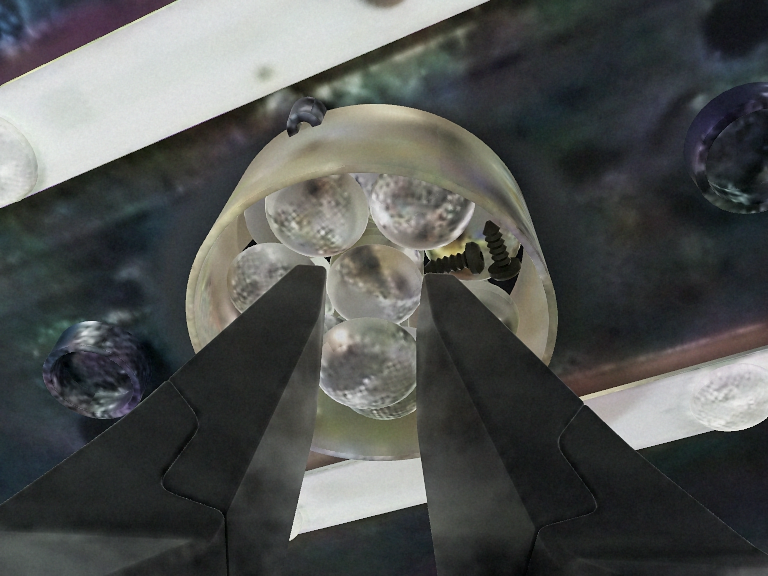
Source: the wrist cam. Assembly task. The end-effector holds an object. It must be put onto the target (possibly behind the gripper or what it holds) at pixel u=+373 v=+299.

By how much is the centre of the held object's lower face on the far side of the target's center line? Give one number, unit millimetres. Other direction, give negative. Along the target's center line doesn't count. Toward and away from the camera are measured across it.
0.5

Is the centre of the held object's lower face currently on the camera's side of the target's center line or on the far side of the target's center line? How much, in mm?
Far side, 0.5 mm

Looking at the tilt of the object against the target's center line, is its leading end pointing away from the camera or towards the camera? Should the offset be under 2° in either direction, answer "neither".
neither
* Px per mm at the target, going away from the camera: 5.2
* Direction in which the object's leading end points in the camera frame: [-0.01, -0.56, 0.83]
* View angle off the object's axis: 40°
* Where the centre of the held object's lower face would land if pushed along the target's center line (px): [374, 302]
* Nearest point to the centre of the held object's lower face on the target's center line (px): [367, 357]
